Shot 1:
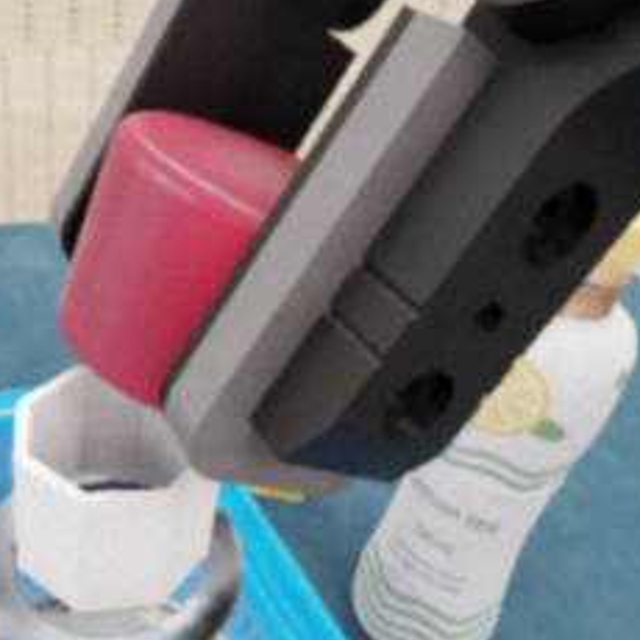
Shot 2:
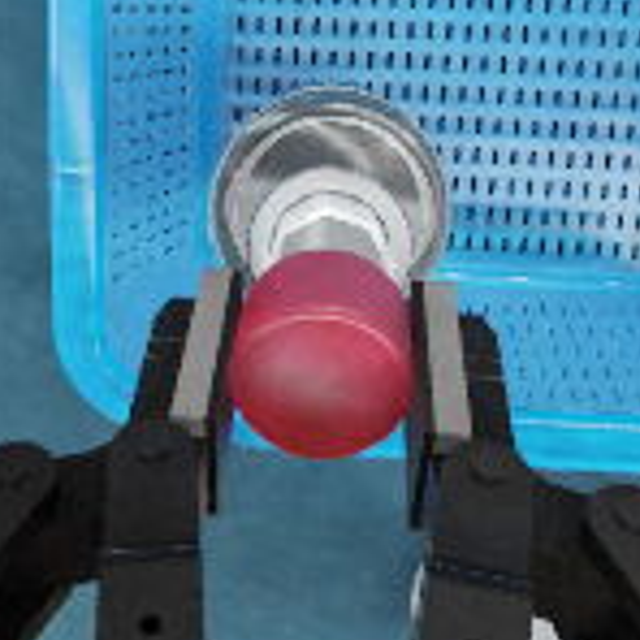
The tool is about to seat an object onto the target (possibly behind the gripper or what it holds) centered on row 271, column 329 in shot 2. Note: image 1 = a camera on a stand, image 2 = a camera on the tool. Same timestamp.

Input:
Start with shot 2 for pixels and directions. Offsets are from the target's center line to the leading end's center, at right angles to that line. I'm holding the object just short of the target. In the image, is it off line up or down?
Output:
down
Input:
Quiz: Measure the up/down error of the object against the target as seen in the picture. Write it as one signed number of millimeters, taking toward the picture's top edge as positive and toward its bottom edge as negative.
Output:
-7 mm
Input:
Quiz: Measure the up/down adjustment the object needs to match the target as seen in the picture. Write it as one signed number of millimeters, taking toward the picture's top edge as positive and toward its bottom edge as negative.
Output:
+7 mm
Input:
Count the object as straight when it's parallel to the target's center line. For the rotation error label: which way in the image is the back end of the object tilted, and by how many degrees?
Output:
Left, 2°
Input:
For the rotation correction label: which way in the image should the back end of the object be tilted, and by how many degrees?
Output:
Right, 2°
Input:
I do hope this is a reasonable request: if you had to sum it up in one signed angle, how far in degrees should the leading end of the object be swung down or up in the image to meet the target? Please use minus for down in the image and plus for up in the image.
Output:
-15°
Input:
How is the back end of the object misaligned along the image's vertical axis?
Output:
Tilted down
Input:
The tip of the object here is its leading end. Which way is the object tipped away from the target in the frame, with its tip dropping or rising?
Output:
rising
